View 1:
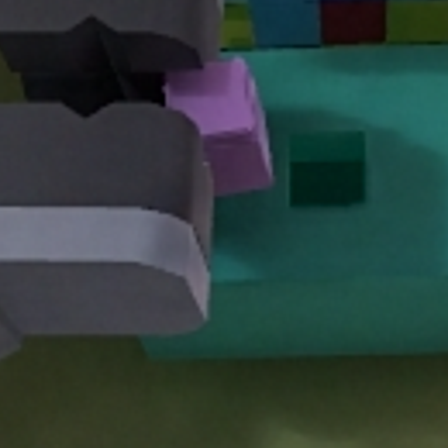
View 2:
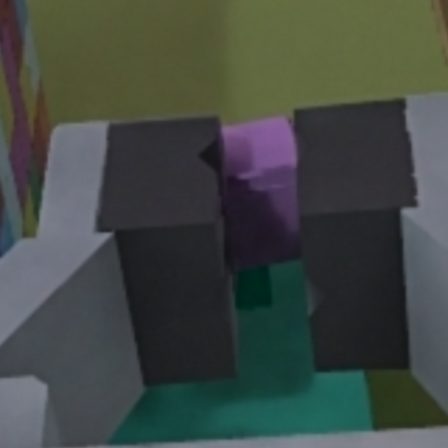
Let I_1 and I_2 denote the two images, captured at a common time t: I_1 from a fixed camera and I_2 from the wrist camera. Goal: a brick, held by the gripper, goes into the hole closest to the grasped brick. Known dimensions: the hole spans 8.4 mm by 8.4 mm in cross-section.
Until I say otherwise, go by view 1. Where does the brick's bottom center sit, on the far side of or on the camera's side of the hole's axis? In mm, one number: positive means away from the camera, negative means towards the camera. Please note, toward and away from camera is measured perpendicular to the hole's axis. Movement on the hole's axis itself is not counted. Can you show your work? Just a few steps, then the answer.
View 1: bottom at (229,157), hole at (325,168)
View 2: bottom at (268,237), hole at (229,284)
Let g be the gap along the axis, d the offset away from view 1's camera, and s the offset to the right in view 1
s ≈ -9.4 mm
In view 1 it looks 1.7 mm out along the axis: 0.43 g + 0.9 d + 0.07 s = 1.7
In view 2 it looks 3.9 mm out along the axis: 0.76 g - 0.04 d + 0.64 s = 3.9
Solving: g = 12.9 mm, d = -3.5 mm
Answer: -3.5
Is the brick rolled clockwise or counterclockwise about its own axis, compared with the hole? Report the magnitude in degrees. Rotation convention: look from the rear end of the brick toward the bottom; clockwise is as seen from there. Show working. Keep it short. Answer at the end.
Across its bottom, its midline runs from (190,164) to (269,150)
Matched to the hole, that would run from (190,160) to (269,154)
So it's rolled about 7° counterclockwise
Answer: 7° counterclockwise
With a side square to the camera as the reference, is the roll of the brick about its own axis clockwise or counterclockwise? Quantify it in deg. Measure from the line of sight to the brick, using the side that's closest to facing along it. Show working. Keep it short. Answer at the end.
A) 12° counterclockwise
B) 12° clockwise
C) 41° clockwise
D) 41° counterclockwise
Across its bottom, its midline runs from (190,164) to (269,150)
Square to the camera, that would run from (192,172) to (267,142)
So it's rolled about 12° clockwise
Answer: B
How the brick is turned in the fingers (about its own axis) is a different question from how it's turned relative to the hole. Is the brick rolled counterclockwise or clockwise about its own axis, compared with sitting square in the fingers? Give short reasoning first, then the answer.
Across its bottom, its midline runs from (190,164) to (269,150)
Square in the fingers, that would run from (190,158) to (269,156)
So it's rolled about 10° counterclockwise
Answer: counterclockwise
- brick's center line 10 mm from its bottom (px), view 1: (210,106)
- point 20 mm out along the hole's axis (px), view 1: (319,72)
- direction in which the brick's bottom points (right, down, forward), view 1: [0.12, 0.25, 0.96]
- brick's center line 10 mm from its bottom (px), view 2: (258,157)
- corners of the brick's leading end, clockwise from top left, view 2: (221,218), (300,203), (317,257), (235,273)
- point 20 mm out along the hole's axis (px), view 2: (208,126)
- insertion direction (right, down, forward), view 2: [0.14, 0.81, 0.57]
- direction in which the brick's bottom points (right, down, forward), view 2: [0.15, 0.76, 0.63]
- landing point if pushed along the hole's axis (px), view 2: (280,338)
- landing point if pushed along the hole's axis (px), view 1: (241,212)
